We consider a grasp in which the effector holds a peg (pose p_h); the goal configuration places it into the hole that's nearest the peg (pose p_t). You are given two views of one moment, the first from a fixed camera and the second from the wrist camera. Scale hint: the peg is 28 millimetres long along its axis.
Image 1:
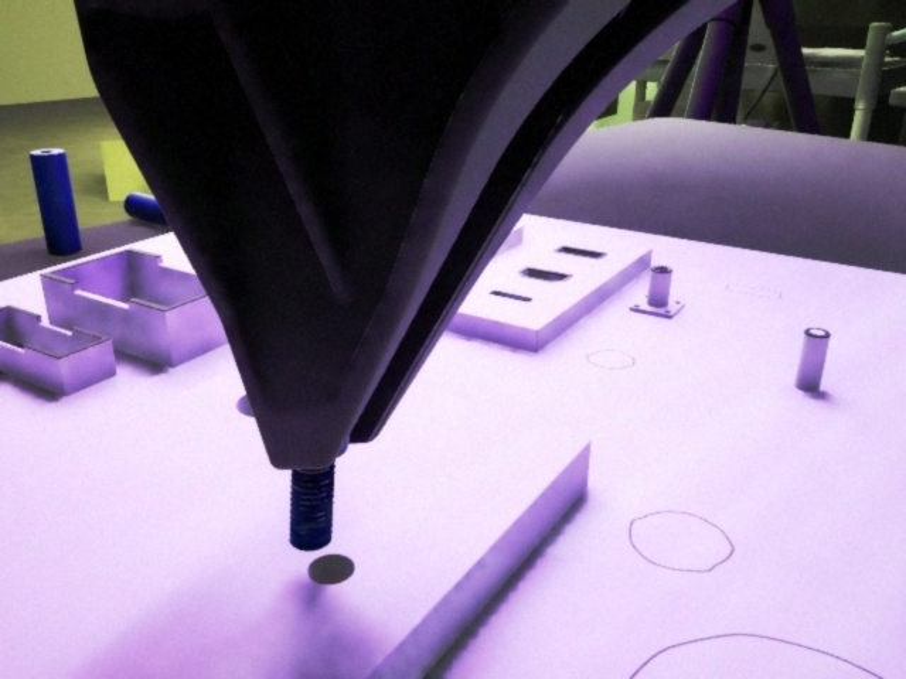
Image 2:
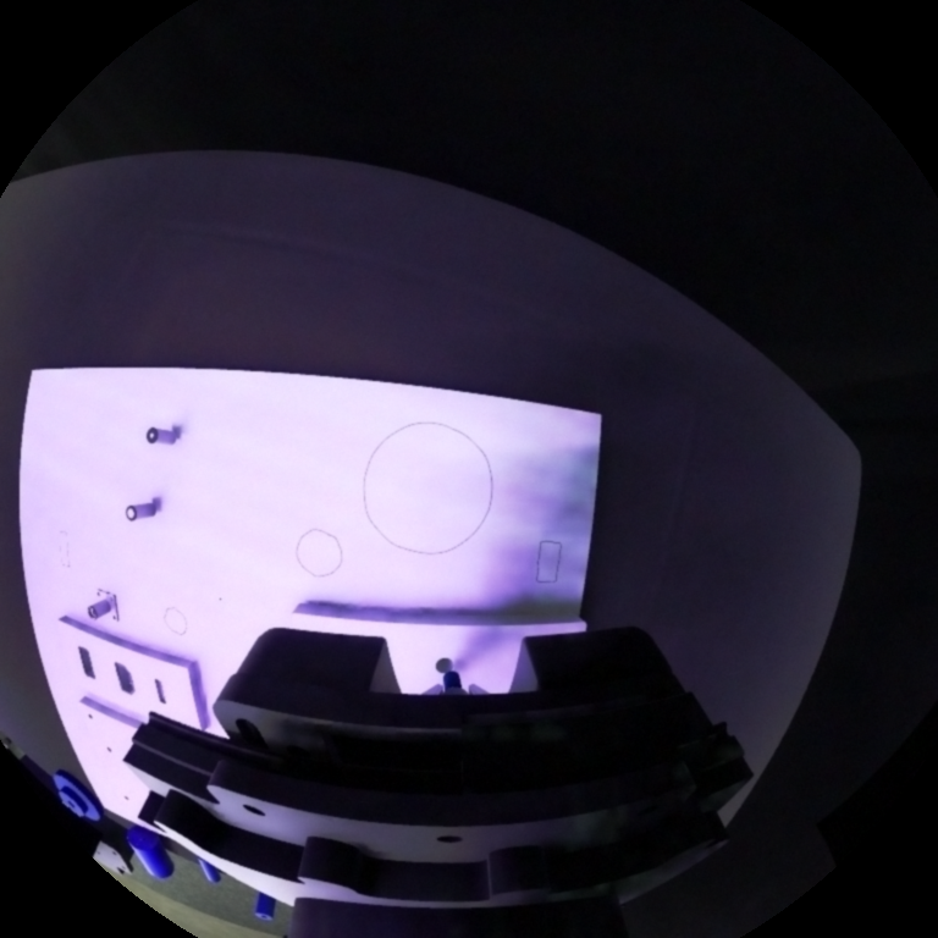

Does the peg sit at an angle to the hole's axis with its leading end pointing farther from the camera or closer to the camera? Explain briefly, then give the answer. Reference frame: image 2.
Leading end at [451, 677]
10 mm back along its center line: [453, 687]
If it were straight, that would be at [454, 688]
The difference has a component of 1.1 px closer to the camera
At about 1.73 px/mm, that's 1.1 / 1.73 = 0.6 mm
Its rear end leans asin(0.6 / 10) = 3° that way, so its leading end points farther from the camera
Answer: Farther

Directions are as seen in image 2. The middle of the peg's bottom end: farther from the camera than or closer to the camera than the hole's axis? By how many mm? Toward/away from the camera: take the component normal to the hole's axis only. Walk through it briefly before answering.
Image 2: leading end at [451, 677], hole at [444, 665]
Image 1: leading end at [310, 540], hole at [331, 568]
Let g be the gap along the axis, d the offset away from image 2's camera, and s the offset to the right in image 2
s ≈ 1.3 mm
In image 2 it looks 6.4 mm out along the axis: 0.51 g + 0.86 d - 0.01 s = 6.4
In image 1 it looks 5.6 mm out along the axis: 0.79 g + 0.24 d - 0.57 s = 5.6
Solving: g = 7.0 mm, d = 3.3 mm
Answer: Farther, 3.3 mm

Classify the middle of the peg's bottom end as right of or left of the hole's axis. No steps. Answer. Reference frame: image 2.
Right
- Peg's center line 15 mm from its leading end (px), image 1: [313, 470]
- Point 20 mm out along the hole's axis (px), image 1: [325, 480]
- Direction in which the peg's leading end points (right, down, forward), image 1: [-0.09, 0.93, 0.34]
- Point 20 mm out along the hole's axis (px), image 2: [451, 686]
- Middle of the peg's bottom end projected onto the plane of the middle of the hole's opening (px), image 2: [449, 670]
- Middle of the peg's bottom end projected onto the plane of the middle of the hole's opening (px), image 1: [312, 570]

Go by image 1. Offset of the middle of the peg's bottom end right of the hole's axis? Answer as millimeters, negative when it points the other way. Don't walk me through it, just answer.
-3.5

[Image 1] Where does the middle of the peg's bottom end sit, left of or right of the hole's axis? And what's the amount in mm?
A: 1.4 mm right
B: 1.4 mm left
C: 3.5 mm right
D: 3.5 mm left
D
